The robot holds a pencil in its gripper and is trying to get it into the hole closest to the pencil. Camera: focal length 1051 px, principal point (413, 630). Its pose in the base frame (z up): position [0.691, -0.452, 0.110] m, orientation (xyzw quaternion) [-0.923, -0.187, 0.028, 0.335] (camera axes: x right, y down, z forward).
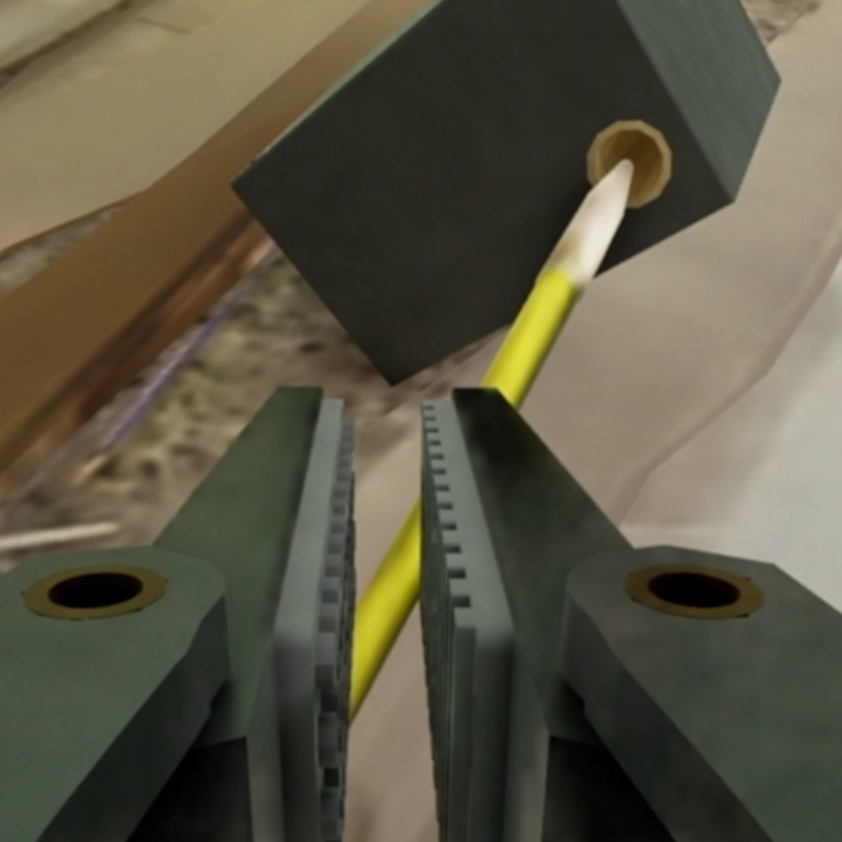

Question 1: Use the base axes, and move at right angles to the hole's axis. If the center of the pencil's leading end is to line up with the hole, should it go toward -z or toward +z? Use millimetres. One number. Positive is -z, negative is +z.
0.3

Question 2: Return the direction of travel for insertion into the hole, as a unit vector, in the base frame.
[0.00, 1.00, 0.00]

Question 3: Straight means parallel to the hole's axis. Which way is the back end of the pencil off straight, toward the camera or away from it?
Away from the camera, by 15°.

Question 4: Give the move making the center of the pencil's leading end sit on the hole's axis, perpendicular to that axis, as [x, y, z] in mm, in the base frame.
[0.1, 0.0, -0.3]

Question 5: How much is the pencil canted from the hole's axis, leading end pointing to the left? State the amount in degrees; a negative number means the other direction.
0

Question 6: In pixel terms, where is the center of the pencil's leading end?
(626, 166)

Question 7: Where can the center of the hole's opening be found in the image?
(628, 165)

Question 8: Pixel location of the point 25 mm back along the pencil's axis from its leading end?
(554, 297)

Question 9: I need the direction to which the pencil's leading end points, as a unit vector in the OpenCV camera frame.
[0.43, -0.82, 0.38]

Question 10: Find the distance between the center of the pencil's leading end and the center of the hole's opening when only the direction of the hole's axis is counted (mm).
0.8

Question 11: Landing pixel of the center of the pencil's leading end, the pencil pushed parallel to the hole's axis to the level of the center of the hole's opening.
(628, 163)

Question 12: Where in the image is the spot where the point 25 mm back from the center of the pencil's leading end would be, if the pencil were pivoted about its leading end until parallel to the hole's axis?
(575, 258)
